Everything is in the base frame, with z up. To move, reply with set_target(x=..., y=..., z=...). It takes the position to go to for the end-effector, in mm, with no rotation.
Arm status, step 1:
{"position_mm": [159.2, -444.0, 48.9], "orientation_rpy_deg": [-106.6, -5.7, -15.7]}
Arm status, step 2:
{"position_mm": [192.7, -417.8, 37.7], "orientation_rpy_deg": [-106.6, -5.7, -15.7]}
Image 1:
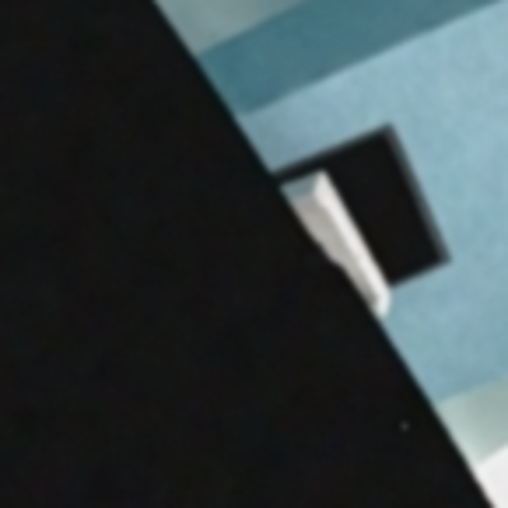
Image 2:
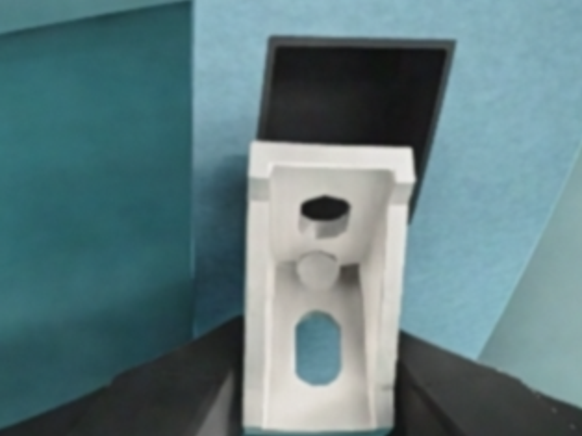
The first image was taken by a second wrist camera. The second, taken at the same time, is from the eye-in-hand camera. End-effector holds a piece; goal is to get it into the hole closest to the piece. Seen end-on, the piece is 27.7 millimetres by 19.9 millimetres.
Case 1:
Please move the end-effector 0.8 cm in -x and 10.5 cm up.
set_target(x=184.7, y=-417.8, z=142.7)
